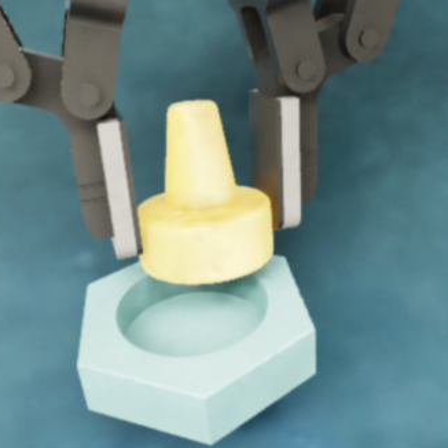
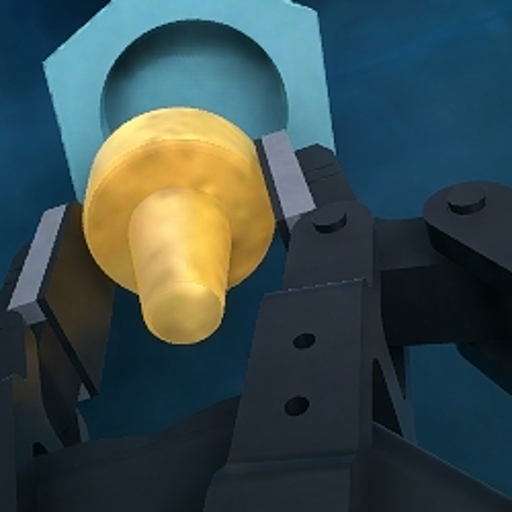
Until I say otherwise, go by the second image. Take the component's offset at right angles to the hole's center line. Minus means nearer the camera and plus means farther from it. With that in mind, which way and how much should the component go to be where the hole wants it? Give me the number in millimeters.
-14.6 mm
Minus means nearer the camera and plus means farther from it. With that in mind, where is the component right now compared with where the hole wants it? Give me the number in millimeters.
+14.6 mm
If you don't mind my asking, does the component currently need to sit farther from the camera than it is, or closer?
closer
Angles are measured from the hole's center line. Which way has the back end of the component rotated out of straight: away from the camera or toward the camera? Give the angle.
Away from the camera, 10°
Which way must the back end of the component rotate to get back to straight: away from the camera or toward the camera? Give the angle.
Toward the camera, 10°
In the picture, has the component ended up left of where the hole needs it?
Yes
